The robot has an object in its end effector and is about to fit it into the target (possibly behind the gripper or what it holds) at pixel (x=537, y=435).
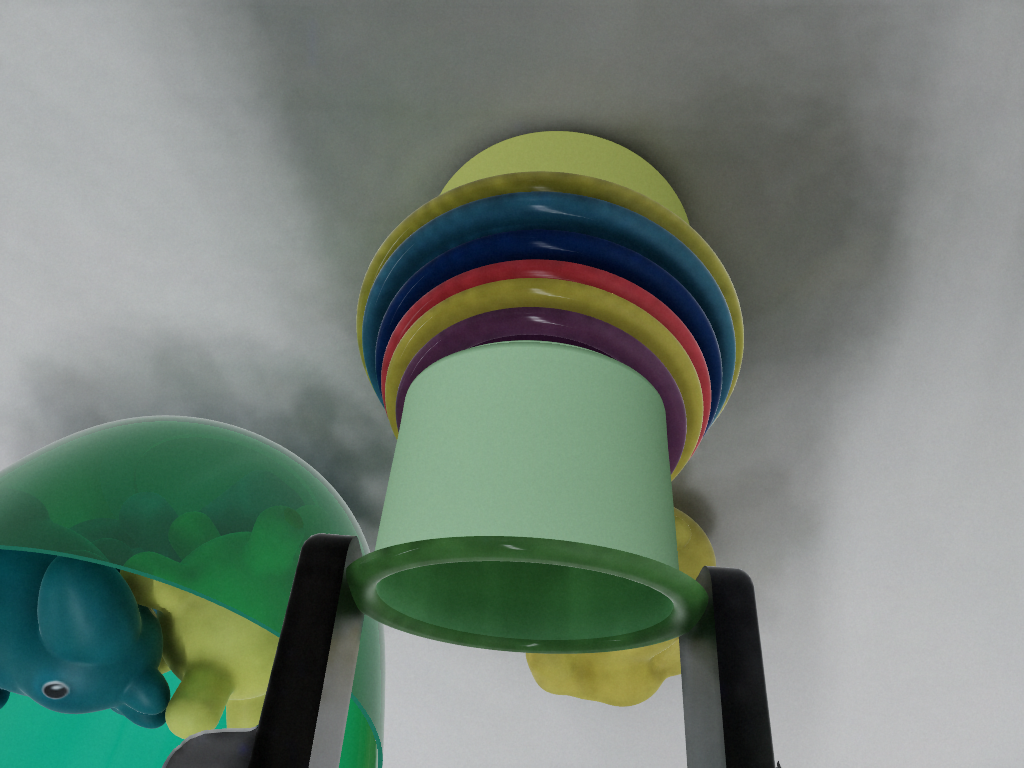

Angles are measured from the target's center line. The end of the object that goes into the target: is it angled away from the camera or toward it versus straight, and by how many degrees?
Toward the camera, 20°

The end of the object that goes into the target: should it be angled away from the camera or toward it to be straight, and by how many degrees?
Away from the camera, 20°

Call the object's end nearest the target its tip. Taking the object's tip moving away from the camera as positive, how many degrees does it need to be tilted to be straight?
20°

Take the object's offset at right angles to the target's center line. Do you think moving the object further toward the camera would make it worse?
Yes

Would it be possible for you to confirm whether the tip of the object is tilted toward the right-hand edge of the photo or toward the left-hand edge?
It is tilted toward the left-hand edge.
